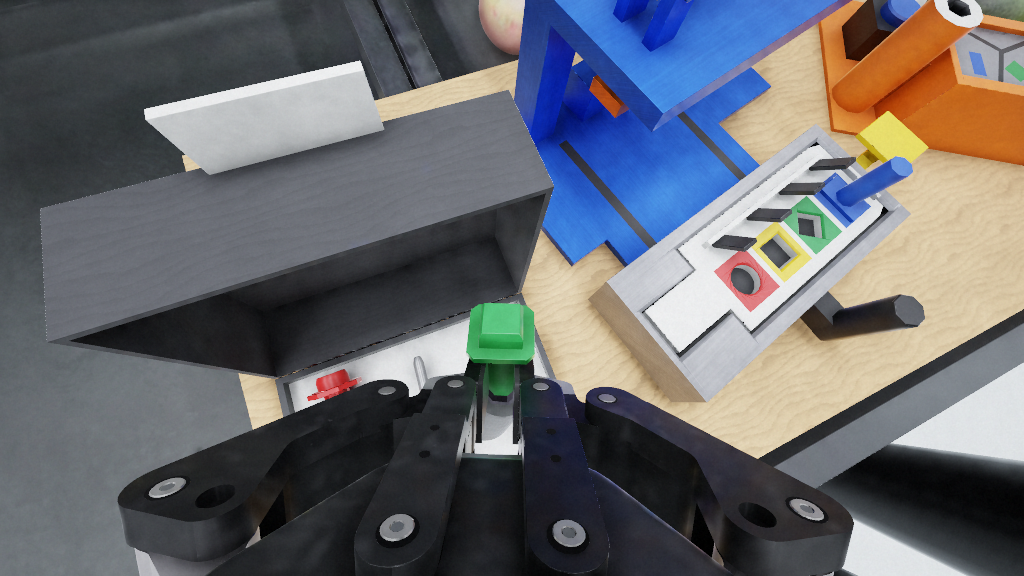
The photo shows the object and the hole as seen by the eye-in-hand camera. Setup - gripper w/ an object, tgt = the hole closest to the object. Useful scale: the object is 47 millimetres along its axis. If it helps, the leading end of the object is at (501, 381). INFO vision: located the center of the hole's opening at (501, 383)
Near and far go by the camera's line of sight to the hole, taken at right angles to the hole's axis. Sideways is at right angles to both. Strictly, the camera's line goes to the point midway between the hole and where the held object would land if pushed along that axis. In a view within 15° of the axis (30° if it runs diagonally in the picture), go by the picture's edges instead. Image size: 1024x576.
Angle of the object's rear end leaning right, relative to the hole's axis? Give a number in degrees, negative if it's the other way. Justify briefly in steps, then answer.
Leading end at (501, 381)
30 mm back along its center line: (501, 344)
If it were straight, that would be at (517, 354)
The difference has a component of 18.8 px left
At about 2.72 px/mm, that's 18.8 / 2.72 = 6.9 mm
Its rear end leans asin(6.9 / 30) = 13° that way, so its leading end points right
Answer: -13
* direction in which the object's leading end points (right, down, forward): [-0.02, 0.65, 0.76]
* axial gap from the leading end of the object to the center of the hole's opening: 2.5 mm
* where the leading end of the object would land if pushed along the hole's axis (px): (500, 383)
